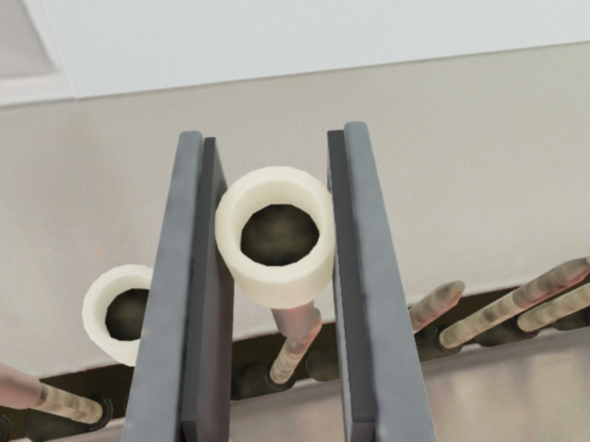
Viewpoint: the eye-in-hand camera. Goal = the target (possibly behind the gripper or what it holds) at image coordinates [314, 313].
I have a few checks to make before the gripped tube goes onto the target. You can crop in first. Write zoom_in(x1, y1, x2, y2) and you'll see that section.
zoom_in(240, 280, 340, 380)
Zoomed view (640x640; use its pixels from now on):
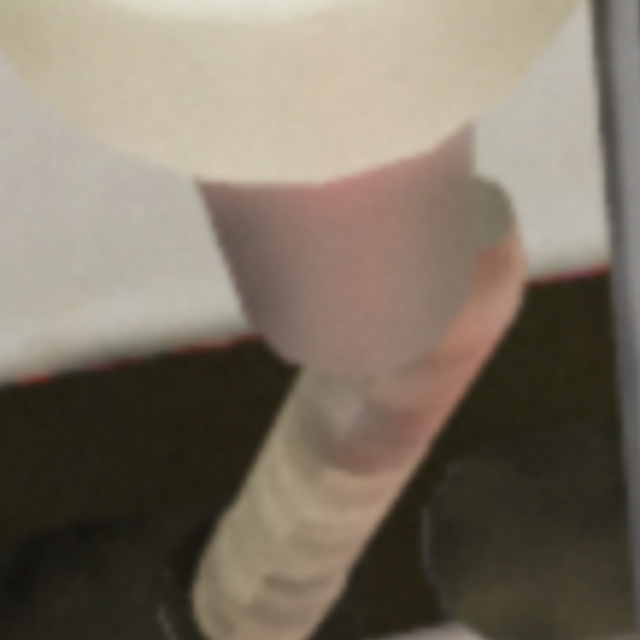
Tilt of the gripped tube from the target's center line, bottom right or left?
right
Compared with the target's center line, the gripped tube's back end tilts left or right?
left
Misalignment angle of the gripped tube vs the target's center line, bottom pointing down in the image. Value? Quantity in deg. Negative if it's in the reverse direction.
-2
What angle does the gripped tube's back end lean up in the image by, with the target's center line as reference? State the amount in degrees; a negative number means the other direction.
-2
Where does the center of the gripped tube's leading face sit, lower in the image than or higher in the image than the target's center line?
lower
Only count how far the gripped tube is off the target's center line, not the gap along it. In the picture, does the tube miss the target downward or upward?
It misses downward in the picture.
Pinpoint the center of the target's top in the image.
[476, 213]
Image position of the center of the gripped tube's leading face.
[352, 254]
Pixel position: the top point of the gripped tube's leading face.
[352, 132]
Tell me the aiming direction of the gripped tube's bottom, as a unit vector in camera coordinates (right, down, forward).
[0.04, 0.36, 0.93]
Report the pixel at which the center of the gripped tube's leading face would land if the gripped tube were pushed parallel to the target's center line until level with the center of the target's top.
[342, 276]
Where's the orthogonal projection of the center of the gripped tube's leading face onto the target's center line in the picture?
[489, 189]
